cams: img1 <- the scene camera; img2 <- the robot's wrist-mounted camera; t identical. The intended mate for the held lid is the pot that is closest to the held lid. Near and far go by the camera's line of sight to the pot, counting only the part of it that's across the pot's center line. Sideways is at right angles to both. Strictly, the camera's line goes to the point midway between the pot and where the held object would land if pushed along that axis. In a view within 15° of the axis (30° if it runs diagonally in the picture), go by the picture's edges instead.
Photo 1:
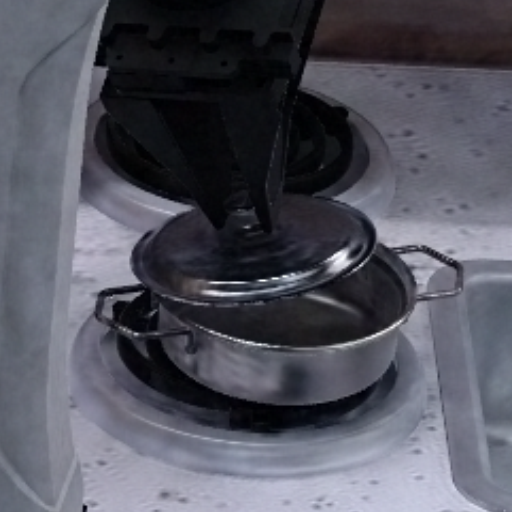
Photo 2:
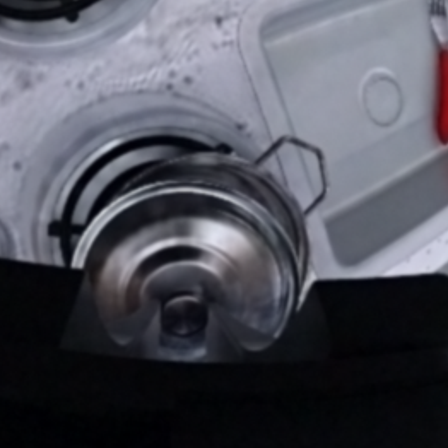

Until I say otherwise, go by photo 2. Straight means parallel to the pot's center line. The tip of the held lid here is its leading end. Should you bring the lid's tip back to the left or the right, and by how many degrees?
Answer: The left, 10°
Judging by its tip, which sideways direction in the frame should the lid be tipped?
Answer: Left
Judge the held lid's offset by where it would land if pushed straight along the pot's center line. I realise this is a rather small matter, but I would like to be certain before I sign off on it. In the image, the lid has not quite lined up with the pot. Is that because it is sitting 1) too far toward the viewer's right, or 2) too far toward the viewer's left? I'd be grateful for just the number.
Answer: 2
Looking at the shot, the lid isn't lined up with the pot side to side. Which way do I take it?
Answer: Right
